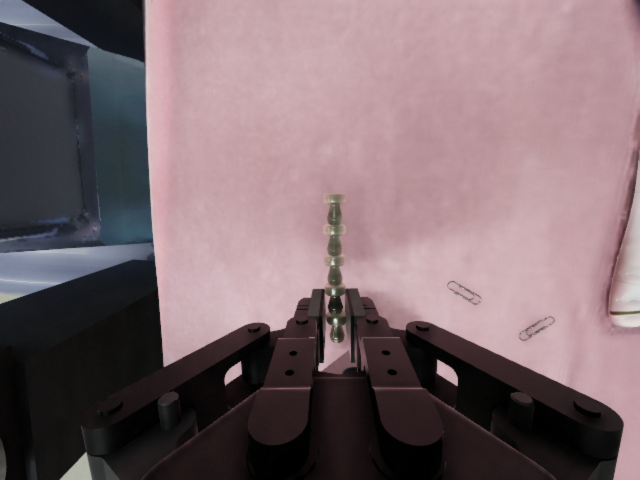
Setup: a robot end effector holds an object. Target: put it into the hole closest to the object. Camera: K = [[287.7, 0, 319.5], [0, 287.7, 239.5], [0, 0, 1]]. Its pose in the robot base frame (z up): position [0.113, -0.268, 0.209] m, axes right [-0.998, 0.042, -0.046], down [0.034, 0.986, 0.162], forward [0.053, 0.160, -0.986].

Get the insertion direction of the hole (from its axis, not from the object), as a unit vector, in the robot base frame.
[0.00, 1.00, 0.00]
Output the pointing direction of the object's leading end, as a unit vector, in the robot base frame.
[0.01, 1.00, 0.00]
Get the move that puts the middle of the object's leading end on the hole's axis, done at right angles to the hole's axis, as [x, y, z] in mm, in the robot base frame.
[-9.2, 0.0, -1.8]
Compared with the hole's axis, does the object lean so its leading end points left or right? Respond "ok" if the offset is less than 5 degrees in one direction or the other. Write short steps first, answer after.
Leading end at [337, 340]
50 mm back along its center line: [335, 252]
If it were straight, that would be at [334, 252]
The difference has a component of 1.4 px right
At about 1.9 px/mm, that's 1.4 / 1.9 = 0.7 mm
Its rear end leans asin(0.7 / 50) = 1° that way, so its leading end points left
Final answer: ok
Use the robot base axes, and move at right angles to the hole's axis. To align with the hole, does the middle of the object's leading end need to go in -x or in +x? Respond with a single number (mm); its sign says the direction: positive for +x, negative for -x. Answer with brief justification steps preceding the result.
Move right ≈ 9.1 mm, along [-1.00, 0.00, 0.03]
Move away from the camera ≈ 2.0 mm, along [-0.03, 0.00, -1.00]
x: 9.1 × -1.0 + 2.0 × -0.03 = -9.2 mm
Final answer: -9.2
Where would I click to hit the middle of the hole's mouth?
[354, 374]
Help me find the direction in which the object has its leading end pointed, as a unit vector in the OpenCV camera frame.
[0.03, 0.99, 0.16]
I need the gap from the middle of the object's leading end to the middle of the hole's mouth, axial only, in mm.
21.7 mm
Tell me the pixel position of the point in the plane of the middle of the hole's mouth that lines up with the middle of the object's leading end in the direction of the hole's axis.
[338, 376]
